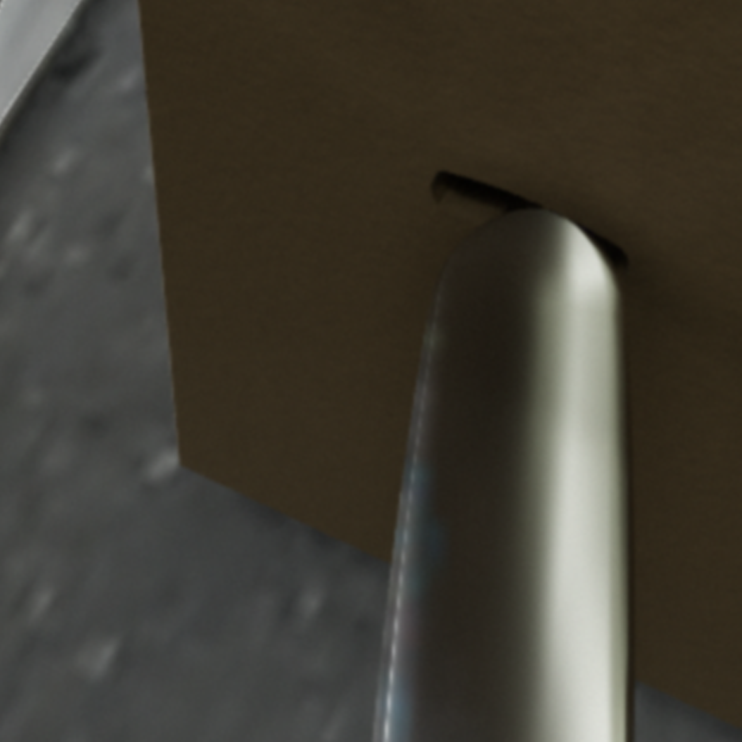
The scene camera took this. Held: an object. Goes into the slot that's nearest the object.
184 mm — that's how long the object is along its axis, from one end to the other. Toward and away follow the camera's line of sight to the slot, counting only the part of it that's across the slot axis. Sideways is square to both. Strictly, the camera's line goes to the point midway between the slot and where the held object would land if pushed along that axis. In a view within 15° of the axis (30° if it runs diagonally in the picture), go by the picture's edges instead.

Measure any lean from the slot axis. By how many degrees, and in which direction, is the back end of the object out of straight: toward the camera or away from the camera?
15°, toward the camera
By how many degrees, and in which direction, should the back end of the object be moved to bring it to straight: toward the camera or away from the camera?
15°, away from the camera
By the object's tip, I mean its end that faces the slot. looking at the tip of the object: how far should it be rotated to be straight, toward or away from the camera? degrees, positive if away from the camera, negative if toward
-15°
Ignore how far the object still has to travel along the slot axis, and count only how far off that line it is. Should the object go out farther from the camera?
Yes
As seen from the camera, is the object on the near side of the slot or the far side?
near
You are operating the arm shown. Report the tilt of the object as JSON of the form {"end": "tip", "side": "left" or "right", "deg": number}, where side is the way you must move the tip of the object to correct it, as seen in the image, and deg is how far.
{"end": "tip", "side": "right", "deg": 19}
